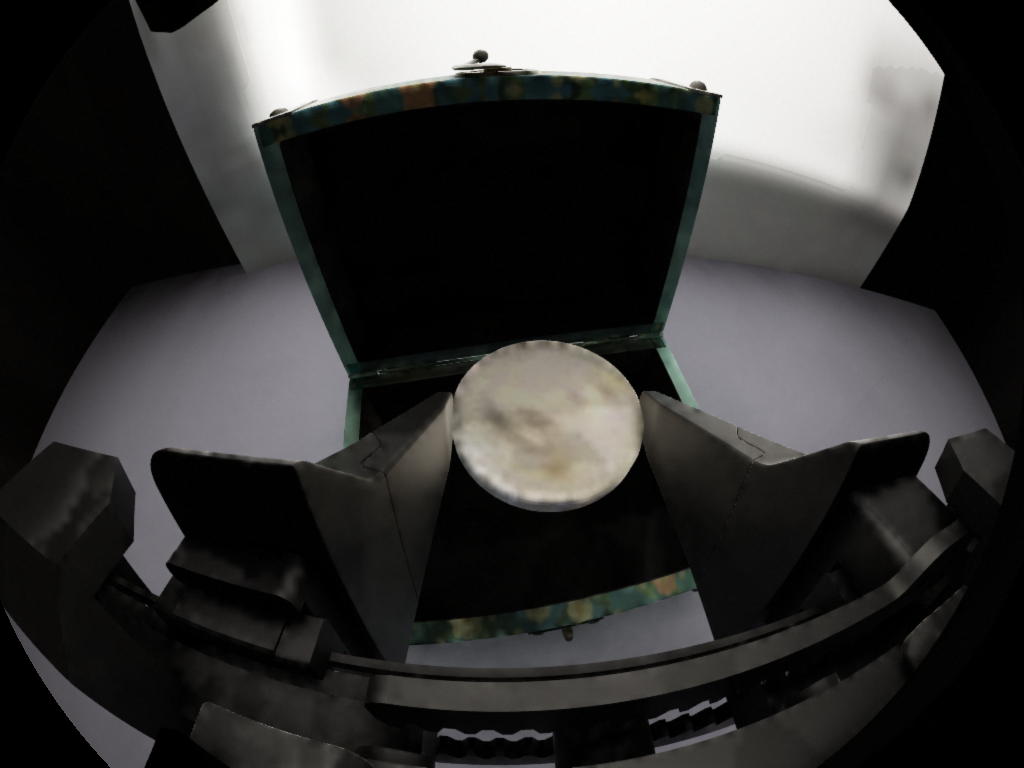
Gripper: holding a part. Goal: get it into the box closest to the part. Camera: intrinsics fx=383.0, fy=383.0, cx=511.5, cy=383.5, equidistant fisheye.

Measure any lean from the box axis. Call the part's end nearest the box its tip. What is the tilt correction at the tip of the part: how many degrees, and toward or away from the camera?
3.0° away from the camera

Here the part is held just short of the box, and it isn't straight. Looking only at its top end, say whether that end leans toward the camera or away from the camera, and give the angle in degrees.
Away from the camera, 3.0°

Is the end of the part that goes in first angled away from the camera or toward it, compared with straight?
toward

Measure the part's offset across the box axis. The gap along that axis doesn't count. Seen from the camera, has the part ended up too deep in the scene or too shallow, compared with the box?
Too shallow

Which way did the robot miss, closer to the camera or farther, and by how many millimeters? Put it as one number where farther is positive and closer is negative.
-1 mm

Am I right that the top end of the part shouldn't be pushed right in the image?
Yes

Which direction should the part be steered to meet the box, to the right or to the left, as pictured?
It should be steered to the left.
